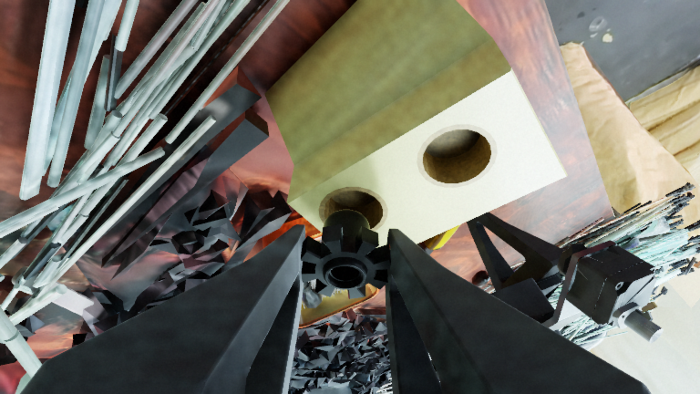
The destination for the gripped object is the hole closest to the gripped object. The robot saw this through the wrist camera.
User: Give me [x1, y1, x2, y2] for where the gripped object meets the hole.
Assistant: [260, 170, 390, 300]
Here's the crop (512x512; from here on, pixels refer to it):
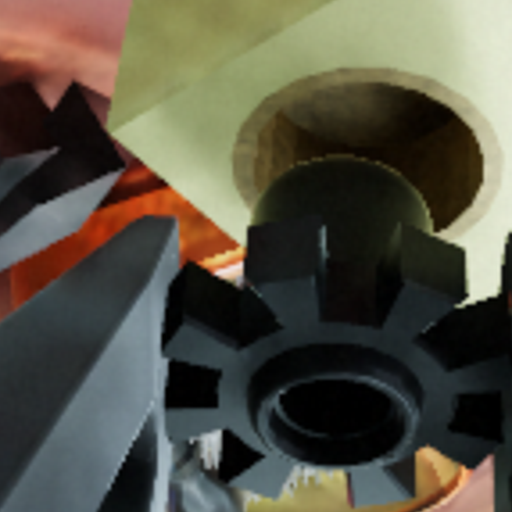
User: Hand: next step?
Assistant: Shift the gripped object 1.9 mm right and 2.4 mm closer to the camera. Then slide it straight in.
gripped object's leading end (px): [341, 214]
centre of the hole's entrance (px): [367, 169]
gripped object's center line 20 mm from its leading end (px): [334, 424]
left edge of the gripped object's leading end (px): [251, 212]
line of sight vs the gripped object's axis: 45°
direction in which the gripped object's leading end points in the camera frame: [0.02, -0.66, 0.75]
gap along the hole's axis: 2.6 mm
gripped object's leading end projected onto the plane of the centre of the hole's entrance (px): [342, 190]
